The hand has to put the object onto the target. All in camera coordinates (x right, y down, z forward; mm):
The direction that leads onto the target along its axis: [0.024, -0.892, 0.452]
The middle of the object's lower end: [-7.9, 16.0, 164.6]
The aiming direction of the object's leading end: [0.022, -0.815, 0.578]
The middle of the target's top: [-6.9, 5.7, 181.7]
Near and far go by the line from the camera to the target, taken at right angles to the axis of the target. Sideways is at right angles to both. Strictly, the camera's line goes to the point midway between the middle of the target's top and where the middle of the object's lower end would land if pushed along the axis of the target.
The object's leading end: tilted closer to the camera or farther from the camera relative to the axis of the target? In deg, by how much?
8 degrees farther

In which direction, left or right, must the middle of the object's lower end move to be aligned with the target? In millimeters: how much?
1.1 mm right

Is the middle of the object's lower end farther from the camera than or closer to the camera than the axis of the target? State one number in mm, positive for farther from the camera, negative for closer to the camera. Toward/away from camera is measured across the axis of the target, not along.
-10.6
